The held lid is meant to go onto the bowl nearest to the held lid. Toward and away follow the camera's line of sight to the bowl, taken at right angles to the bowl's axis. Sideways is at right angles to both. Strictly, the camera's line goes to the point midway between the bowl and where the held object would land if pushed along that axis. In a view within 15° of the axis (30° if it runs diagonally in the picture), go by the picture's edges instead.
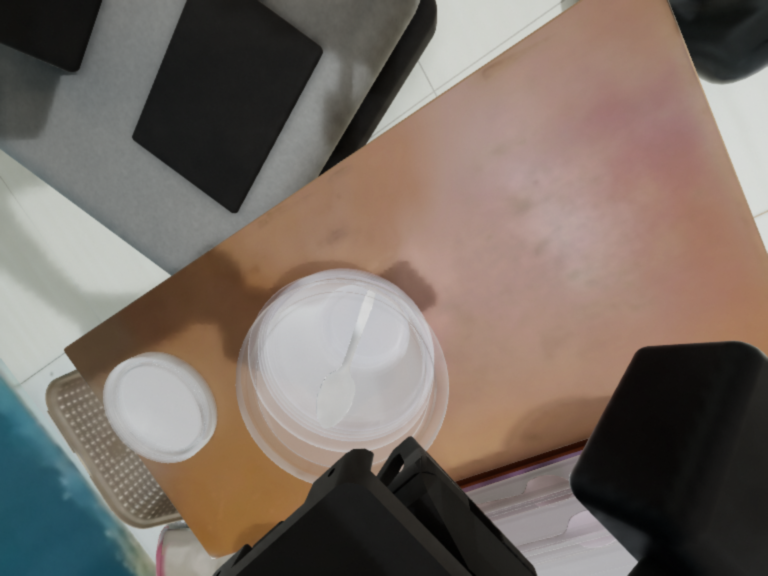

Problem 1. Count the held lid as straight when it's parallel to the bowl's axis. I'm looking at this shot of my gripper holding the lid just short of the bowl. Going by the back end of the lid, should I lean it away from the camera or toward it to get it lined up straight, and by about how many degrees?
Away from the camera, 8.7°

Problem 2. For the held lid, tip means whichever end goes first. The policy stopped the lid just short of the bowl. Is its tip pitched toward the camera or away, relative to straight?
Its tip is pitched away from the camera.

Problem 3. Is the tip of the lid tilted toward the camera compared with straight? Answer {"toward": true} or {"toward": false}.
{"toward": false}

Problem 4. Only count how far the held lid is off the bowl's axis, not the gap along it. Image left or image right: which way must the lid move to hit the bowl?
Image left

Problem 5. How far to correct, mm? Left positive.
7.2 mm
